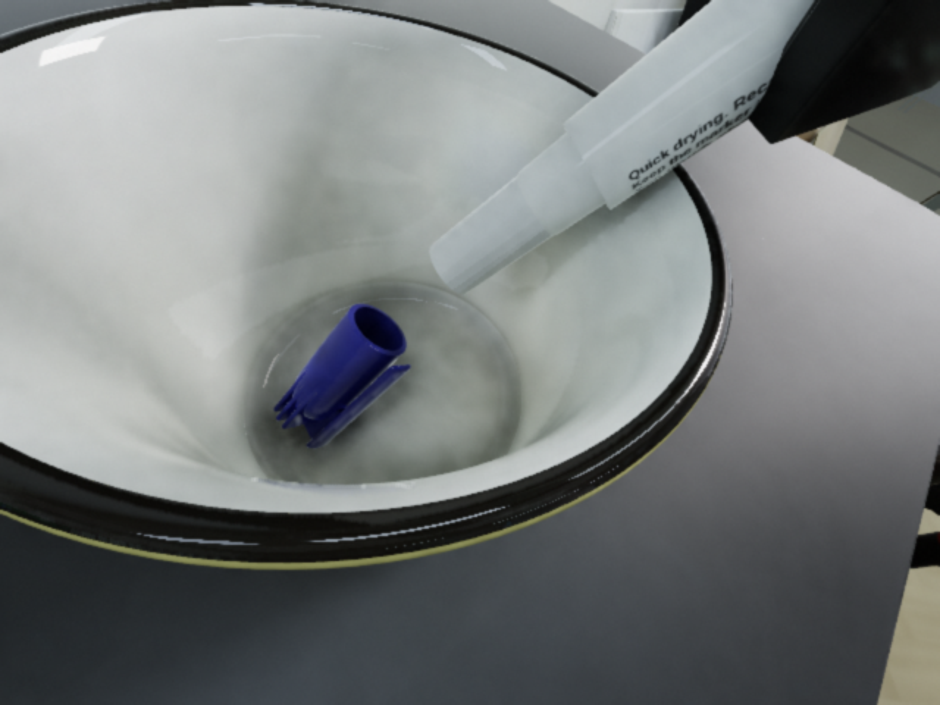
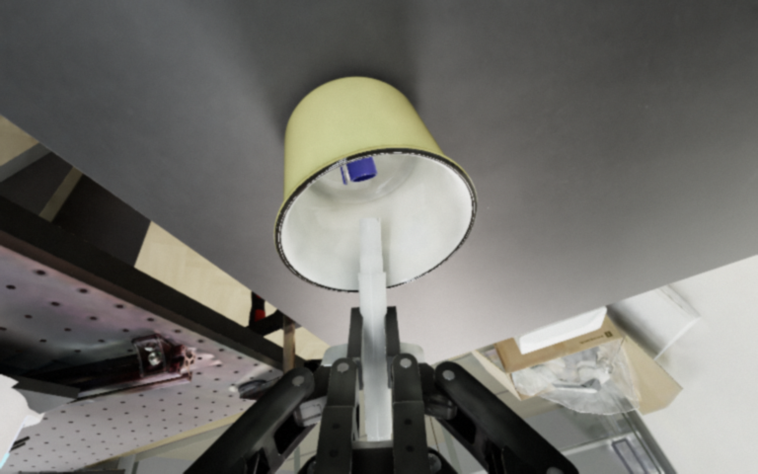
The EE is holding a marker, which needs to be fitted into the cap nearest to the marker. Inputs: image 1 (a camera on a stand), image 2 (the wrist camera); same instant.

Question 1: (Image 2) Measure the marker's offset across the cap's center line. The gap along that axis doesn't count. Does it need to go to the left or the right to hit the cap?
right
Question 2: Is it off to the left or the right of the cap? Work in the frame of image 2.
left
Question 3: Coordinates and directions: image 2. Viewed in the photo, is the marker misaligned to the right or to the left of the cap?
Left
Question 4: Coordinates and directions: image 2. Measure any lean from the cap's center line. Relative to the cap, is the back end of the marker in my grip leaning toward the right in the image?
No
